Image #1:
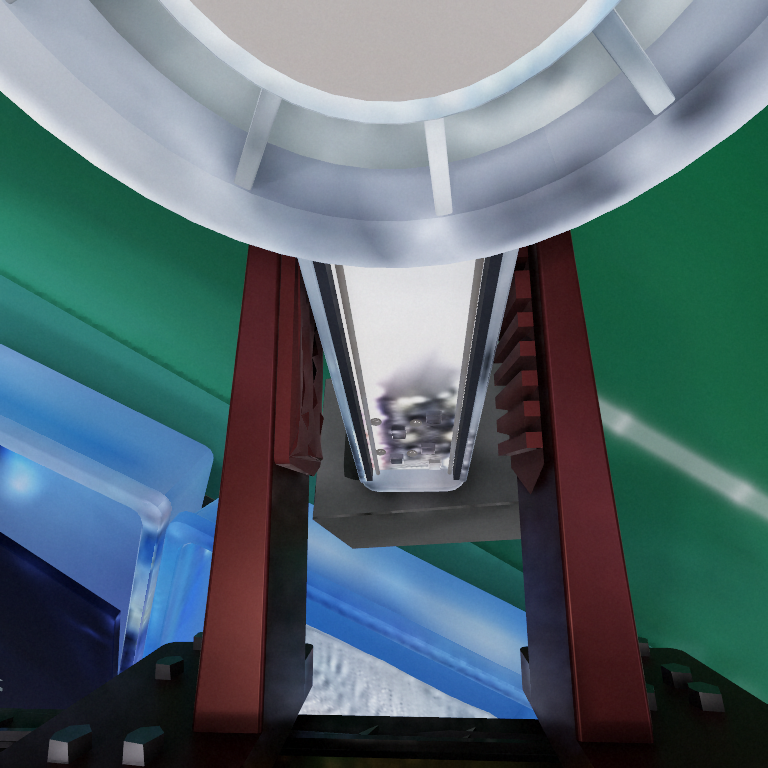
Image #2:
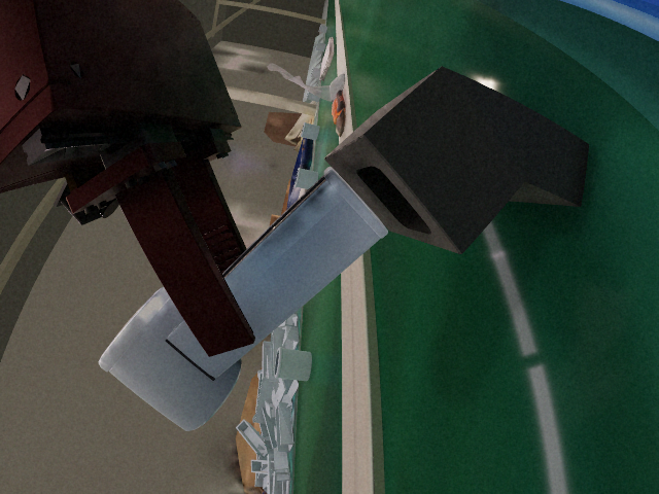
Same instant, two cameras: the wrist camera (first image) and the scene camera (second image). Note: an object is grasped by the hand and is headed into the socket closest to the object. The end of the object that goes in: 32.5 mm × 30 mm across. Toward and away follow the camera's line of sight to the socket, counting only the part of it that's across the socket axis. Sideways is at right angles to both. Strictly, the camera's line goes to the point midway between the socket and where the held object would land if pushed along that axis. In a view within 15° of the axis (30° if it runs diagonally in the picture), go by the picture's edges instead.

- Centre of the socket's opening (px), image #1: (390, 429)
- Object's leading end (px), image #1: (412, 440)
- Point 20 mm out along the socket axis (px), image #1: (372, 398)
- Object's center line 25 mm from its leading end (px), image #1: (410, 395)
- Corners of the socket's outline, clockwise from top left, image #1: (348, 392), (434, 379), (439, 472), (342, 482)
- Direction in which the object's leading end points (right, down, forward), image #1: [0.06, 0.55, 0.83]
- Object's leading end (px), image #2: (358, 196)
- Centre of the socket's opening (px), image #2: (392, 200)
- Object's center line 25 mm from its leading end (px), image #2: (312, 238)
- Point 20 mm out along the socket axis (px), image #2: (355, 236)
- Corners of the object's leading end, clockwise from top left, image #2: (329, 164), (378, 217), (391, 235), (331, 169)
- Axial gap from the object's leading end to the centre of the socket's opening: 7.2 mm
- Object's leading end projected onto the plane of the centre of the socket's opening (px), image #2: (371, 184)
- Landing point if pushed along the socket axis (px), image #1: (417, 450)
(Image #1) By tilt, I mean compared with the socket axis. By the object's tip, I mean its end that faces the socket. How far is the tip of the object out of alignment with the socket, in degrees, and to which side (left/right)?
11 degrees, left
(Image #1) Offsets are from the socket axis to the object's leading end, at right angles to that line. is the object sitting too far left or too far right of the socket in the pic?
too far right
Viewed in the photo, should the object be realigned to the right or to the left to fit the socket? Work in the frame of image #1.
Left
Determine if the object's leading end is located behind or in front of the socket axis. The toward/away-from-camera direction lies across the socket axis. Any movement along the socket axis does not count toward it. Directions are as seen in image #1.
In front
